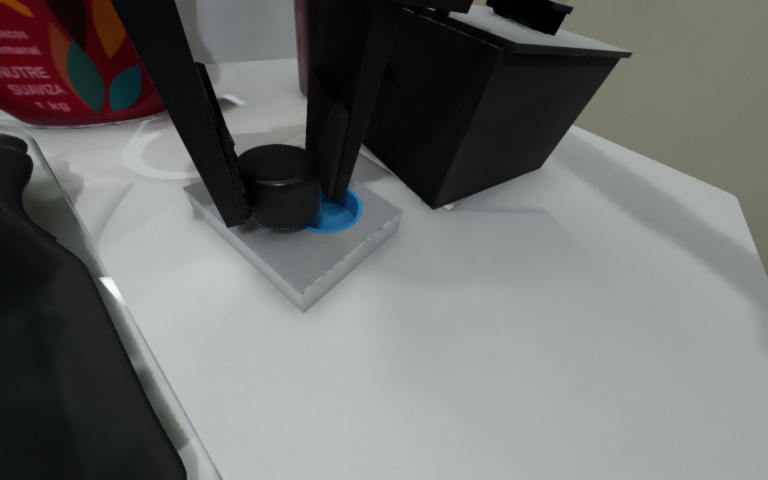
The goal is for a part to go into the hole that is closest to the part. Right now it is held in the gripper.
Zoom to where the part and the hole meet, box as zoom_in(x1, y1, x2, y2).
zoom_in(180, 110, 470, 400)
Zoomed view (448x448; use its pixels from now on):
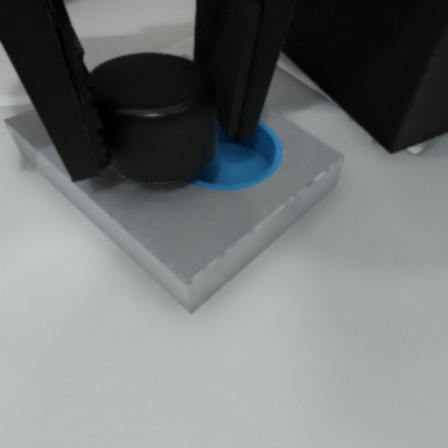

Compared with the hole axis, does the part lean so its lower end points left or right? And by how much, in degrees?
1° right

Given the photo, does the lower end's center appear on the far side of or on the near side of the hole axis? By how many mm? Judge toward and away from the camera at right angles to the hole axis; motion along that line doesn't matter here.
7.4 mm to the near side

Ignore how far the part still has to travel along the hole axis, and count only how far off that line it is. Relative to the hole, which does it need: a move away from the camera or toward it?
away

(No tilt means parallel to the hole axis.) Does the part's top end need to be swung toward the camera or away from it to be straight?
The top end needs to be swung toward the camera.

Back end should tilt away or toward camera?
toward

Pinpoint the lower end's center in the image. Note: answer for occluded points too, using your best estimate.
[162, 146]

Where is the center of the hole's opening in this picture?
[224, 146]

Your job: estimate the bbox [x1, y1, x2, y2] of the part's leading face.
[102, 115, 218, 184]

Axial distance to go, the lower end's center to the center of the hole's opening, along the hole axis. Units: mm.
7.4 mm

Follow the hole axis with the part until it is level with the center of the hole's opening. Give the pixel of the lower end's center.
[164, 163]
